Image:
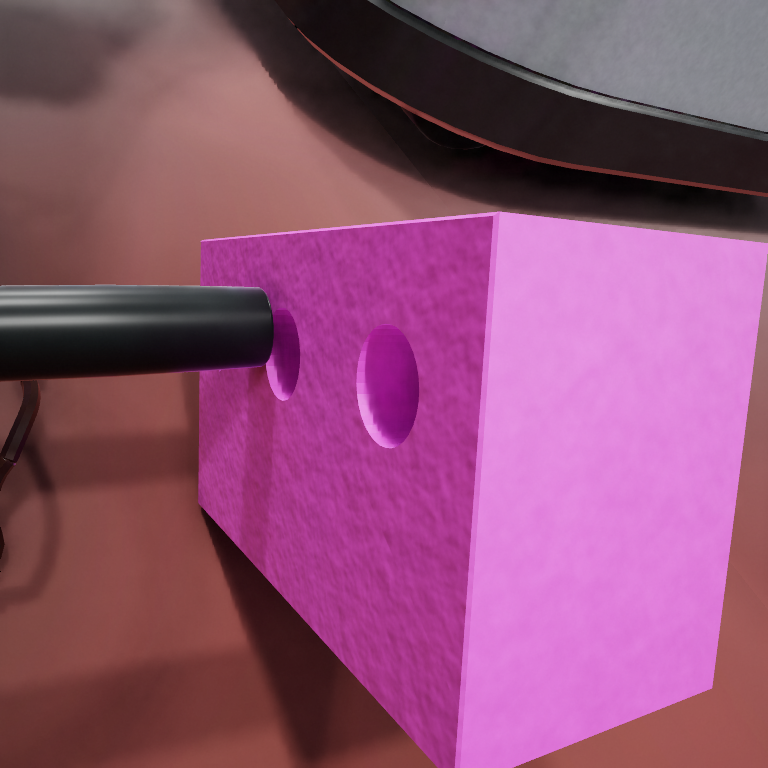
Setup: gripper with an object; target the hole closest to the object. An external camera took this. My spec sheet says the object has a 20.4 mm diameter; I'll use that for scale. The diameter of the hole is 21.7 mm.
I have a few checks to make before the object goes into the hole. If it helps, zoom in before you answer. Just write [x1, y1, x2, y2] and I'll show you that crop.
[0, 170, 420, 590]
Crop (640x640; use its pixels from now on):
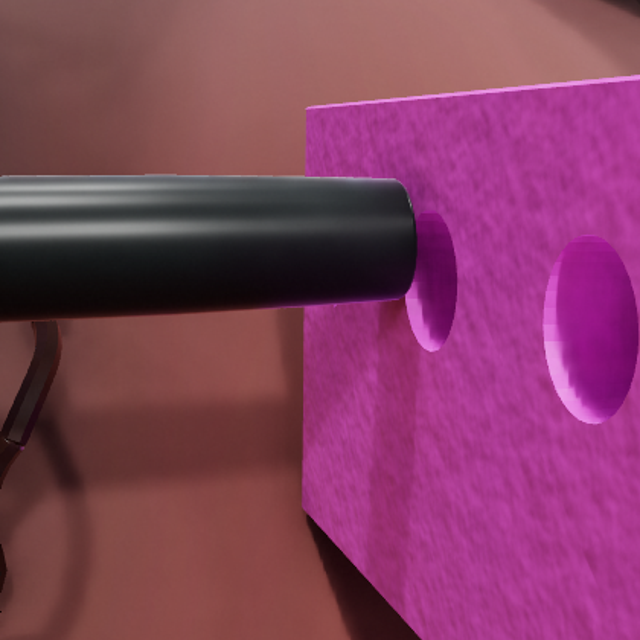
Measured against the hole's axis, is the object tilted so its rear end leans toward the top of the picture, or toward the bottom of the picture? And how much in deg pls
Down, 2.0°
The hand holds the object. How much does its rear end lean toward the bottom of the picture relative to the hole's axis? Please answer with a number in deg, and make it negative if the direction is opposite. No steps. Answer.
+2.0
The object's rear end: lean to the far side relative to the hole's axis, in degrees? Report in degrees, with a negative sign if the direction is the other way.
+2.6
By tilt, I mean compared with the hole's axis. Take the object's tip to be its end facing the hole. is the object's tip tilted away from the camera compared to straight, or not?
no
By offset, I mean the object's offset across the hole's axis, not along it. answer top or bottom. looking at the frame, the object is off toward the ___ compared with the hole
top
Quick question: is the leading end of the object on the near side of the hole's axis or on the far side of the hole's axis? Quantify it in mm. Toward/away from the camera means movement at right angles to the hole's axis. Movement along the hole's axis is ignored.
Far side, 11.2 mm
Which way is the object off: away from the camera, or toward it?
away
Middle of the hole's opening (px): (429, 280)
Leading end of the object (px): (399, 239)
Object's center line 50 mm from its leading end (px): (55, 248)
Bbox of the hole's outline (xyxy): [404, 209, 457, 351]
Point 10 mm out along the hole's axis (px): (366, 281)
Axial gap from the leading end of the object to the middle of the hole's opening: 0.7 mm
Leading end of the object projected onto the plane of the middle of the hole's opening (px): (403, 239)
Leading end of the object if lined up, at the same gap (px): (425, 280)
